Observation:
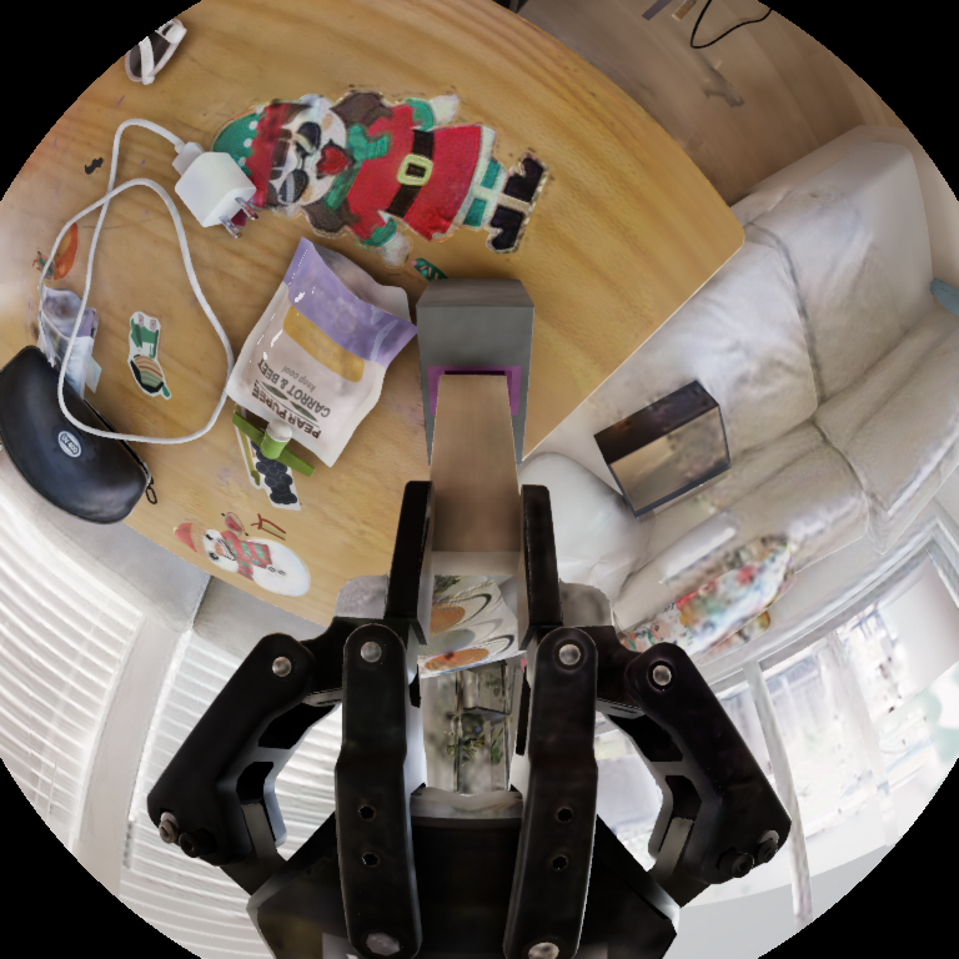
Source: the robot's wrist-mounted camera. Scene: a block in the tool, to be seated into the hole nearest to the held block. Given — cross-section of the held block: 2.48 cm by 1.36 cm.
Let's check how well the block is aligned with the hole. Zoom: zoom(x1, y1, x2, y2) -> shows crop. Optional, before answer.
zoom(310, 320, 610, 620)
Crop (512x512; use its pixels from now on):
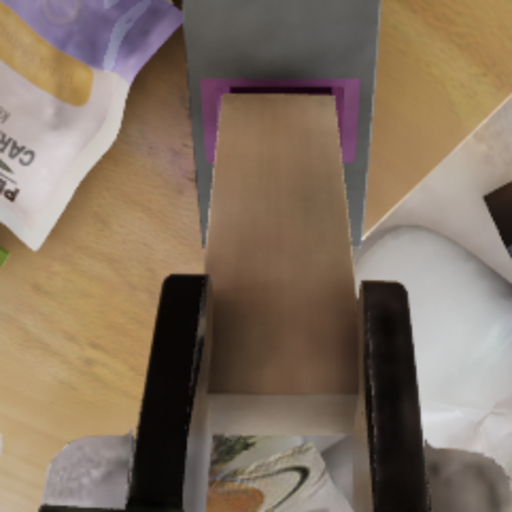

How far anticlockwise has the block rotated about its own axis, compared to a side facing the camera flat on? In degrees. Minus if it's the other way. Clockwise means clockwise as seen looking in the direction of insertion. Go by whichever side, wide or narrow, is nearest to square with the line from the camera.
-1

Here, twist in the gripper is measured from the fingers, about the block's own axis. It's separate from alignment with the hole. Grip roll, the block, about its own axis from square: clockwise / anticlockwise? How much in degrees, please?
1° clockwise

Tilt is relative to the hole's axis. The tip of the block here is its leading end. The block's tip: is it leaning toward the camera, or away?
toward

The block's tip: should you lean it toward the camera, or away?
away

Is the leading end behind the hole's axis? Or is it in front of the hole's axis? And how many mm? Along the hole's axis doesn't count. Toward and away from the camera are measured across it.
2.1 mm in front

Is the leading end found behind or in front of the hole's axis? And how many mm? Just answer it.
2.1 mm in front

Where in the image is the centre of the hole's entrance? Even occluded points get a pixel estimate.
(280, 121)

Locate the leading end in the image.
(277, 118)

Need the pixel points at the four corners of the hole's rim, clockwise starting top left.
(215, 87), (344, 86), (340, 154), (219, 154)

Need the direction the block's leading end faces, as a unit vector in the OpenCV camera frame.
[-0.01, -0.76, 0.65]

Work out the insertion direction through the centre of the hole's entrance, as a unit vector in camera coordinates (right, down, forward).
[-0.01, -0.65, 0.76]

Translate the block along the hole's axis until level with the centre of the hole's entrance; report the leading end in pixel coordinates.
(277, 113)
